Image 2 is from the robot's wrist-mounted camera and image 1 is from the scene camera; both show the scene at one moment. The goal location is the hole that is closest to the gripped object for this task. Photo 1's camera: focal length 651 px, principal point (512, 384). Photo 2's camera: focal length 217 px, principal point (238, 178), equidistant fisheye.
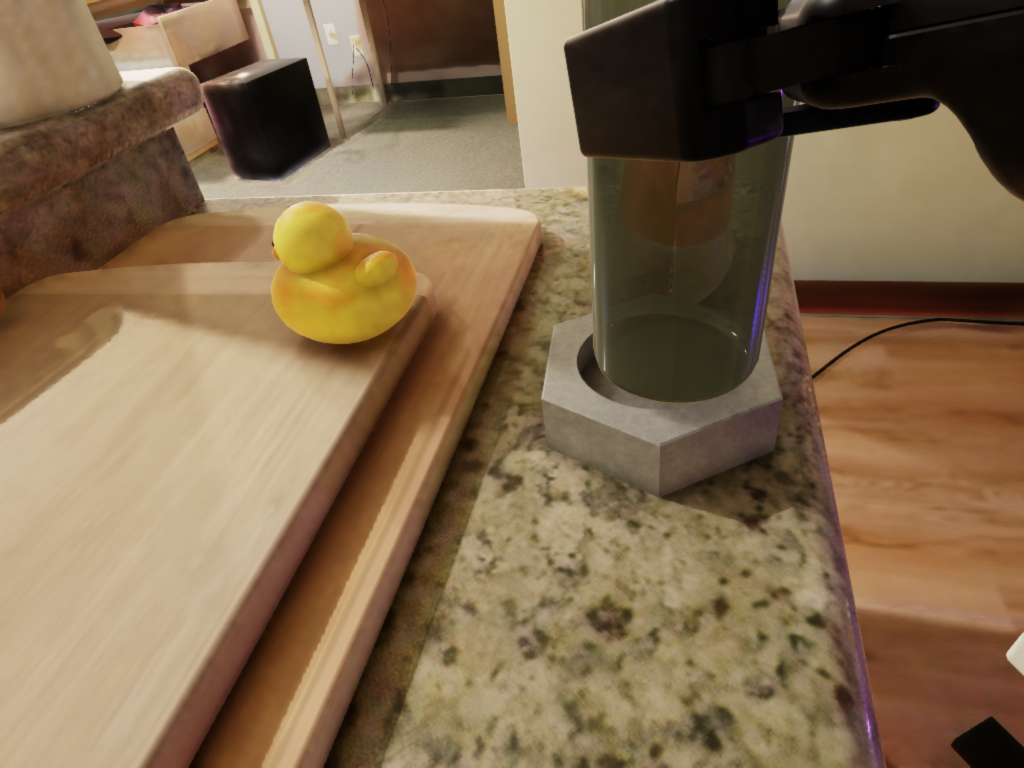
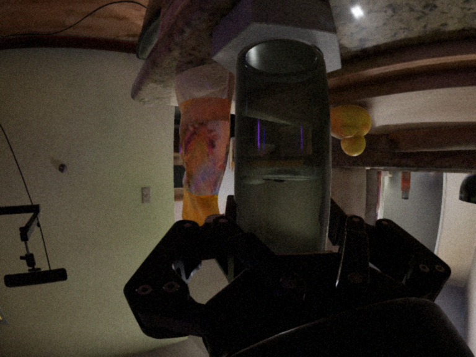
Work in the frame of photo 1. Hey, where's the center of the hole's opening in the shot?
(656, 357)

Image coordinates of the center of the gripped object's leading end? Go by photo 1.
(673, 360)

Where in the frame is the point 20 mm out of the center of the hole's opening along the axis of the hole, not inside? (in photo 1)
(656, 319)

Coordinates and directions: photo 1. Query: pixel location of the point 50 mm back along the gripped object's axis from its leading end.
(679, 256)

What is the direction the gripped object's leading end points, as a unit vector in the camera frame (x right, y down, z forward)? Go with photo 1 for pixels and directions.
[0.11, 0.78, 0.62]

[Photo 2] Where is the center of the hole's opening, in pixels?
(280, 60)

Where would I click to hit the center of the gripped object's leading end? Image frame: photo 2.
(280, 58)

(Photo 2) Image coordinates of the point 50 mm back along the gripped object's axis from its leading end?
(282, 119)

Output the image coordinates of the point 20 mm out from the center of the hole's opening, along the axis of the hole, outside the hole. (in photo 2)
(282, 81)

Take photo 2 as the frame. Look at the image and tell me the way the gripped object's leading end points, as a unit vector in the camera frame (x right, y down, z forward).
[0.01, -1.00, -0.04]

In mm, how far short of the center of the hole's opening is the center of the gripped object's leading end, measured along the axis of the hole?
3.7 mm

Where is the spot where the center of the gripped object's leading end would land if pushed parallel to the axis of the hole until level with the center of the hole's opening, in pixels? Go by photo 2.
(280, 54)

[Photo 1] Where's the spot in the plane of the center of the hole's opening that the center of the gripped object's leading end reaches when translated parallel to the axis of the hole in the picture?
(673, 366)

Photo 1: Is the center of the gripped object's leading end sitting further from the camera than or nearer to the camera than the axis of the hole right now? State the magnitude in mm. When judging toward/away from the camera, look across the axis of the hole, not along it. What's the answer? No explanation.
Nearer, 6.7 mm

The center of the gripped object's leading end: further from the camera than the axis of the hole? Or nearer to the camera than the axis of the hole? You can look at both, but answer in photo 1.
Nearer

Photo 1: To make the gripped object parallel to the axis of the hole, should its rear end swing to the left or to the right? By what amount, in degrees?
Left, 0.9°
